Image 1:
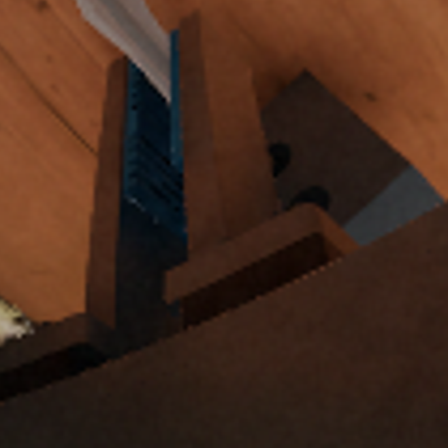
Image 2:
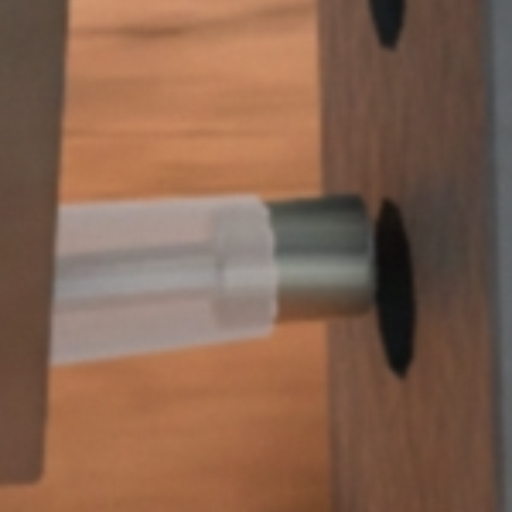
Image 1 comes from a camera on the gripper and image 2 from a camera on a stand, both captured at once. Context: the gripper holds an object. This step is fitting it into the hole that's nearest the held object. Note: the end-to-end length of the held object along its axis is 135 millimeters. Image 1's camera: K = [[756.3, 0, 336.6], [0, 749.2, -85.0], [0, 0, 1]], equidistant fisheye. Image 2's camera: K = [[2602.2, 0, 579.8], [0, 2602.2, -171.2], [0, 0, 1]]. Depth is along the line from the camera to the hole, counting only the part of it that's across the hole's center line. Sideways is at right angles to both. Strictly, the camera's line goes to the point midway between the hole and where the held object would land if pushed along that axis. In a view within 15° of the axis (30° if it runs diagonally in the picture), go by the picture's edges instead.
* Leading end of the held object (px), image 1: [261, 169]
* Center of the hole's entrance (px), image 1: [271, 161]
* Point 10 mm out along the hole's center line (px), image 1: [249, 140]
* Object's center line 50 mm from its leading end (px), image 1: [141, 37]
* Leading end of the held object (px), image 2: [365, 254]
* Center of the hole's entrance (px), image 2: [393, 288]
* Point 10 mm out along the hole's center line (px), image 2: [258, 300]
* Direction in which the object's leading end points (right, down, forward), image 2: [0.96, -0.05, 0.27]
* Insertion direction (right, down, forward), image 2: [0.95, -0.03, 0.30]
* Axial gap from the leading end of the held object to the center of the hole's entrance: 2.7 mm
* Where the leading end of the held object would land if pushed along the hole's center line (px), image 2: [402, 251]
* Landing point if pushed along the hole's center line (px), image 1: [267, 175]

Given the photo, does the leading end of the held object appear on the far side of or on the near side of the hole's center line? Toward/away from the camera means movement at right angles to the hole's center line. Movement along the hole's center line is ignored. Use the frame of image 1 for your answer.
Near side

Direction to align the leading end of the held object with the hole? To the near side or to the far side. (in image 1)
Far side

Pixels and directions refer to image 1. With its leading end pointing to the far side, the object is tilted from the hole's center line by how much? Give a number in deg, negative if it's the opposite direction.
-1

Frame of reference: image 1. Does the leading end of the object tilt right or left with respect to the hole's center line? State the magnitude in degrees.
Left, 2°

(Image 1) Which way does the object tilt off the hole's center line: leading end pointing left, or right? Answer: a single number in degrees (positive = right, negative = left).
-2

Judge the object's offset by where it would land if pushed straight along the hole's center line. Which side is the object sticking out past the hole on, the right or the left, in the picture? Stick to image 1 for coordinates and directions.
left

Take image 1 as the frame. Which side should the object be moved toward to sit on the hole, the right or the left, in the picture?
right
